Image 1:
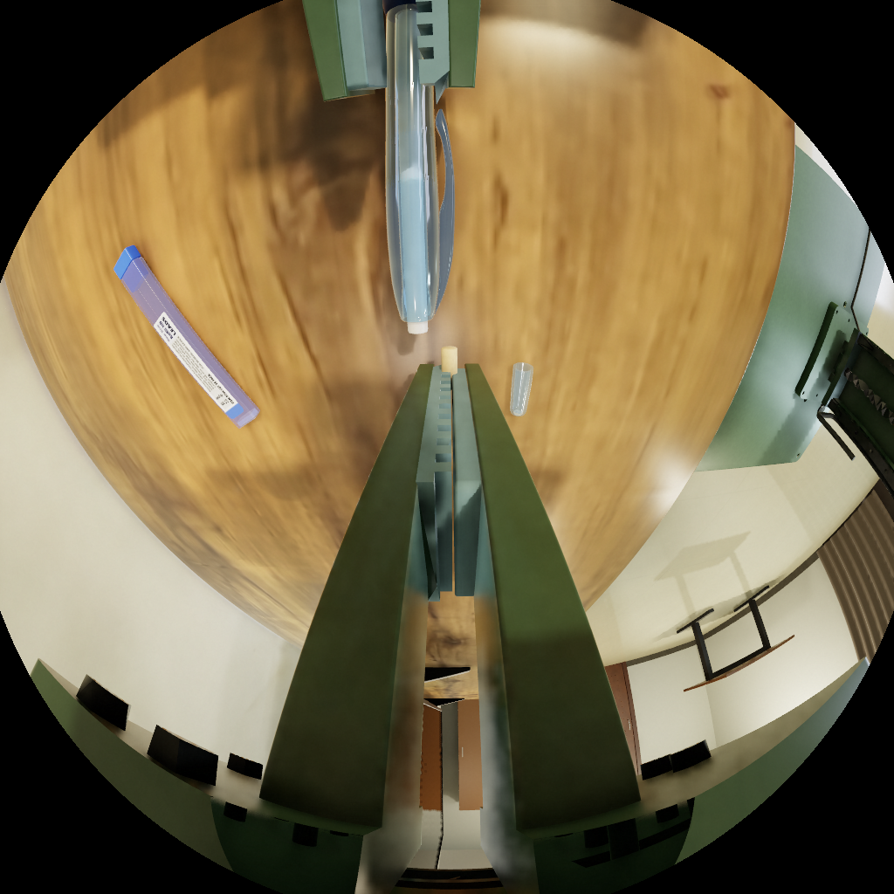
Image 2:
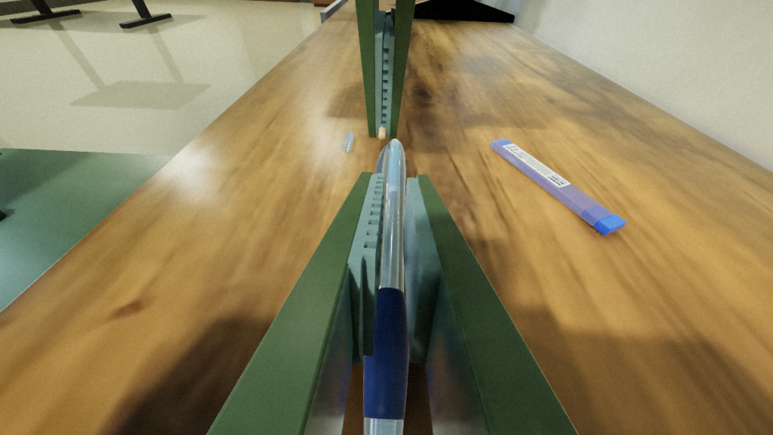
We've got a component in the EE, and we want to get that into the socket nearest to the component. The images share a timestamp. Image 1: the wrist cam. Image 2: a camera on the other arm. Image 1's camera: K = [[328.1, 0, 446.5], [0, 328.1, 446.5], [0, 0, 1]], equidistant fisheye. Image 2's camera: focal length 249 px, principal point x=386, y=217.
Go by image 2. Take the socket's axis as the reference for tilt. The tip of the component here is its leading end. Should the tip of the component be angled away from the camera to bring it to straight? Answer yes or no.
no

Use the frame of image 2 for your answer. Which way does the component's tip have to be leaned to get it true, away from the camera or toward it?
Toward

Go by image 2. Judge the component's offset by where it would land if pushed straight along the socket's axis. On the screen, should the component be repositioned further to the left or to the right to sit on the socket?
It should be repositioned further to the right.

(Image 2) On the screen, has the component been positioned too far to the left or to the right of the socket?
It has been positioned too far to the left.

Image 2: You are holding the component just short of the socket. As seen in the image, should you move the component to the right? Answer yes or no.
Yes
